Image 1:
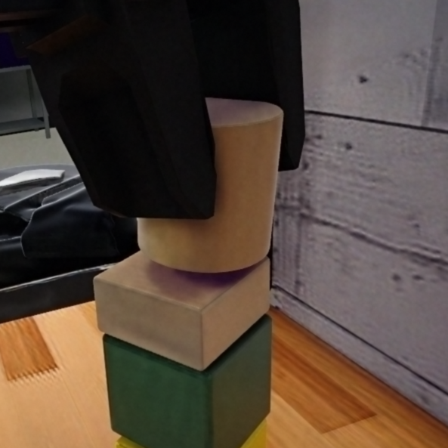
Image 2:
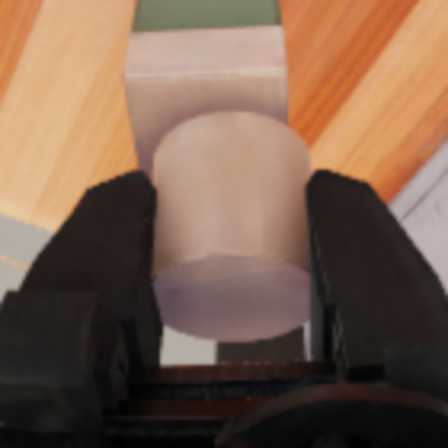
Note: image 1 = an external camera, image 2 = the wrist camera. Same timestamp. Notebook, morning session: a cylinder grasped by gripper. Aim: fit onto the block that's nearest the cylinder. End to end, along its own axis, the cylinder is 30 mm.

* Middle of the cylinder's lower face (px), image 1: [202, 243]
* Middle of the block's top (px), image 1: [180, 265]
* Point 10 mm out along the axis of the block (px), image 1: [179, 224]
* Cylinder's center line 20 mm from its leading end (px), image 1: [205, 157]
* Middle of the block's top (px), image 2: [209, 135]
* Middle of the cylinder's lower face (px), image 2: [232, 163]
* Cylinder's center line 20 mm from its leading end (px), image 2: [233, 252]
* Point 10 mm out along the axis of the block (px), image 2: [208, 173]
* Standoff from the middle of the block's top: 5 mm
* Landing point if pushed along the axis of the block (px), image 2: [232, 146]
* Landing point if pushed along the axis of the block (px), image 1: [202, 262]
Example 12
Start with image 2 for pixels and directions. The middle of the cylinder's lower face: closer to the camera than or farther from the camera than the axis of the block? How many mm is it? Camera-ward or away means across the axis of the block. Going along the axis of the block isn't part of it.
3 mm farther
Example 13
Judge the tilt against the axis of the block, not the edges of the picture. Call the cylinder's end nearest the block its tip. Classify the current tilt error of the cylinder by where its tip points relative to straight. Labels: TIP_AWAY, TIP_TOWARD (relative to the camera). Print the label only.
TIP_TOWARD
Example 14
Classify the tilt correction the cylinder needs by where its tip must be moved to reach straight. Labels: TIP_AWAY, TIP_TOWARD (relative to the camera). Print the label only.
TIP_AWAY
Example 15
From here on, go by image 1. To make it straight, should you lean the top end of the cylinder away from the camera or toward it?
away
